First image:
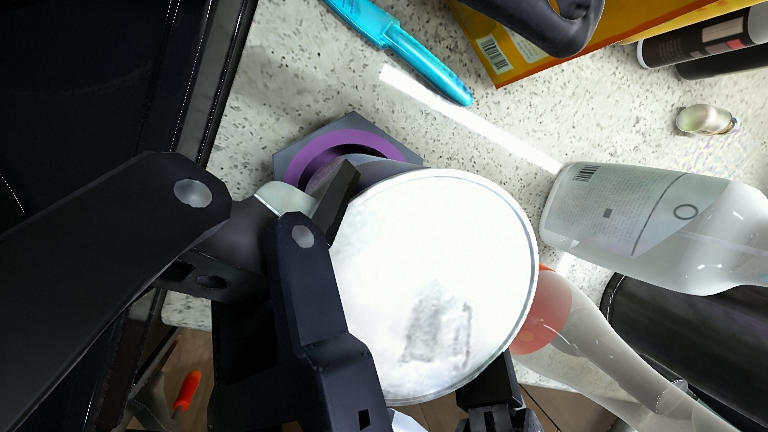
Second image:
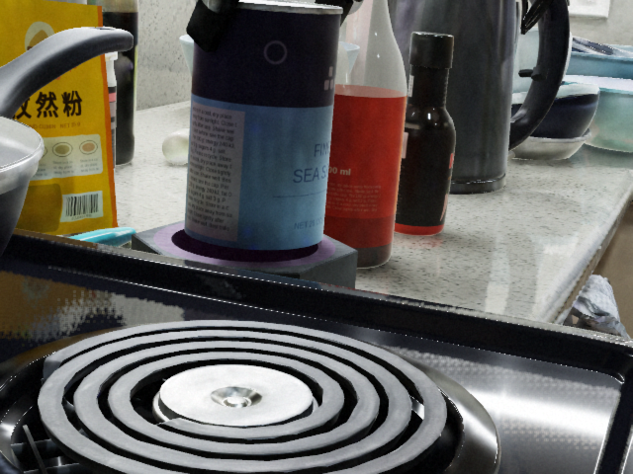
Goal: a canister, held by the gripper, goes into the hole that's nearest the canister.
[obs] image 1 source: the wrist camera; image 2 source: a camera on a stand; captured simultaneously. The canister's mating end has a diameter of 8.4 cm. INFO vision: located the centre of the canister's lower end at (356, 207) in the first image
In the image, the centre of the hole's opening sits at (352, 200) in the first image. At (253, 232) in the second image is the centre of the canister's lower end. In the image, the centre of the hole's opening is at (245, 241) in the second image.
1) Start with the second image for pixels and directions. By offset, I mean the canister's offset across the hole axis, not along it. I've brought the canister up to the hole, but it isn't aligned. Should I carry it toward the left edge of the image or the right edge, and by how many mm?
The left edge, 4.9 mm
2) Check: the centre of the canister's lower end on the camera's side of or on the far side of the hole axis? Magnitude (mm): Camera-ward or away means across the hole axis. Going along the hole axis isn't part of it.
far side, 2.2 mm
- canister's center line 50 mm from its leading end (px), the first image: (370, 224)
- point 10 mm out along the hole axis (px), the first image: (354, 202)
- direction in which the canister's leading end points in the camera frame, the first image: [-0.26, -0.25, 0.93]
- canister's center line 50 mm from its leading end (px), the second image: (258, 150)
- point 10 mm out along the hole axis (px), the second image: (246, 225)
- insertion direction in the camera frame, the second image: [-0.08, 0.97, 0.25]
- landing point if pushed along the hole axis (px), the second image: (253, 241)
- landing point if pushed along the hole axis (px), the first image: (355, 205)
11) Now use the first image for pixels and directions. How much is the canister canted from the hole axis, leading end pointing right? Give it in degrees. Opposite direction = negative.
-1
